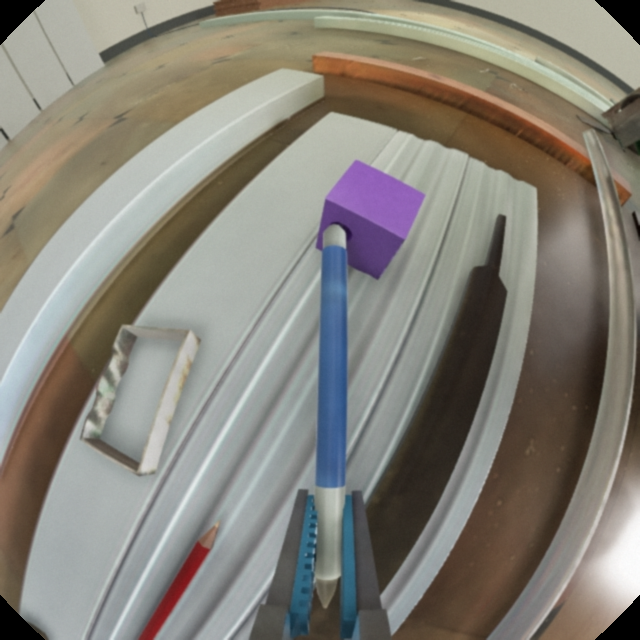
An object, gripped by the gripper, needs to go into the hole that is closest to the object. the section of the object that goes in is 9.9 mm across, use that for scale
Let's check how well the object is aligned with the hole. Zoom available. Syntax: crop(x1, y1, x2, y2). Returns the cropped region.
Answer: crop(250, 130, 410, 290)
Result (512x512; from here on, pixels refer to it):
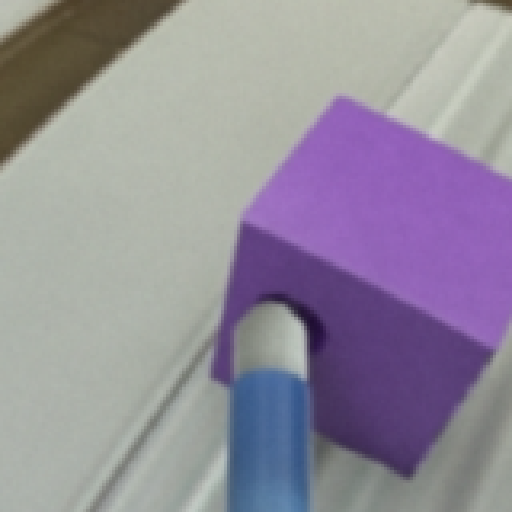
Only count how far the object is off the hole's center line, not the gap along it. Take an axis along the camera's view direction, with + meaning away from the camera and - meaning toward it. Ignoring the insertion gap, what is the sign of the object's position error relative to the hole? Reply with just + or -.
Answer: -
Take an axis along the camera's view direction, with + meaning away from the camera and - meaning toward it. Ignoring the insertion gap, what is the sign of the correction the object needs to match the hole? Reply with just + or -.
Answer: +
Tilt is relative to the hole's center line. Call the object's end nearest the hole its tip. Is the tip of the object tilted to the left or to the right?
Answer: The tip is tilted to the left.
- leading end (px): (270, 313)
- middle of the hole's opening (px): (289, 325)
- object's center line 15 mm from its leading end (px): (269, 411)
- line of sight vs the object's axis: 53°
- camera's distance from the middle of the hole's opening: 14.3 cm
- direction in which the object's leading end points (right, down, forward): [0.03, -0.95, 0.33]
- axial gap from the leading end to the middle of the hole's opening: 12.5 mm
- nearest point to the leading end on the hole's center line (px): (251, 383)
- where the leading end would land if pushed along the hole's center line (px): (310, 253)
